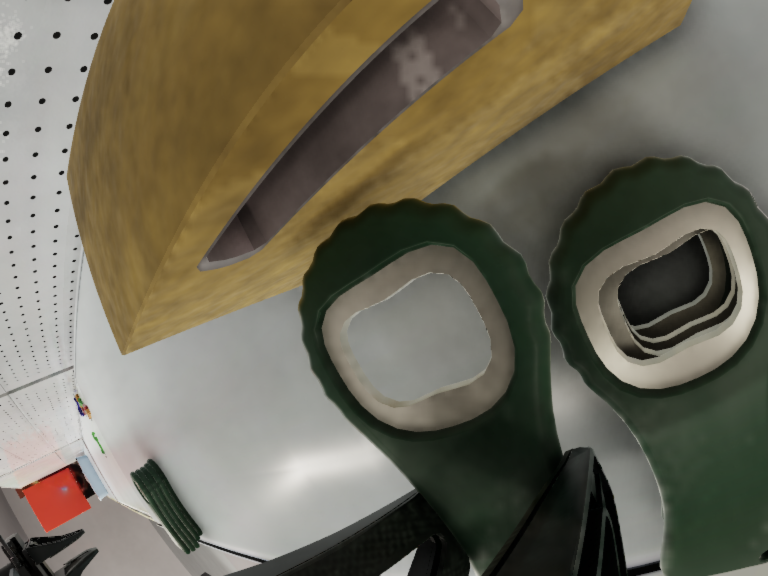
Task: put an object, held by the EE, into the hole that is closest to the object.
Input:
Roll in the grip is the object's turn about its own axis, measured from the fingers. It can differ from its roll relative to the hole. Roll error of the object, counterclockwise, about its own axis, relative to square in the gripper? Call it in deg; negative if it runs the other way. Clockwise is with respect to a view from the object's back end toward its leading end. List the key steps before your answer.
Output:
Across its leading end, its midline runs from (315, 244) to (373, 196)
Square in the fingers, that would run from (317, 244) to (370, 196)
So it's rolled about 5° clockwise
Answer: -5
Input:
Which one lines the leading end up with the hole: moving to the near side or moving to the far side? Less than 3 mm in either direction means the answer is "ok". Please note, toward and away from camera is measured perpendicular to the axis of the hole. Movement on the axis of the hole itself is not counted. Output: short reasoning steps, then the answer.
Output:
Leading end at (342, 221), hole at (323, 153)
Gap along the axis ≈ 2.8 mm
Pushed straight in, it lands at (334, 208)
Its miss has a component of 51.8 px to the far side
Scale that way ≈ 2.37 px/mm
Offset = 51.8 / 2.37 = 21.9 mm
Answer: near side
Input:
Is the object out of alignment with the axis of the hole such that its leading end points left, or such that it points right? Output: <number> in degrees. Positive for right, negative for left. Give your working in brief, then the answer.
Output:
Leading end at (342, 221)
50 mm back along its center line: (486, 464)
If it were straight, that would be at (482, 462)
The difference has a component of 2.0 px right
At about 5.56 px/mm, that's 2.0 / 5.56 = 0.4 mm
Its back end leans asin(0.4 / 50) = 0° that way
Answer: 0
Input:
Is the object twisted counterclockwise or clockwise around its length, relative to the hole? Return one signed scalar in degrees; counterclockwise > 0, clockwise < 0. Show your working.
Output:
Across its leading end, its midline runs from (315, 244) to (373, 196)
Matched to the hole, that would run from (317, 244) to (370, 196)
So it's rolled about 5° clockwise
Answer: -5
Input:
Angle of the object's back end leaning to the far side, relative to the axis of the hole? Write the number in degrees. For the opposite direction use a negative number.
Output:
-2
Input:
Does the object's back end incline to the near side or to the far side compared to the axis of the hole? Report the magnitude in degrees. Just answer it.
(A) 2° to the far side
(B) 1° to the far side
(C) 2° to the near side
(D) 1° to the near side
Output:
C
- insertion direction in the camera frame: [-0.50, -0.86, 0.05]
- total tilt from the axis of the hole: 2°
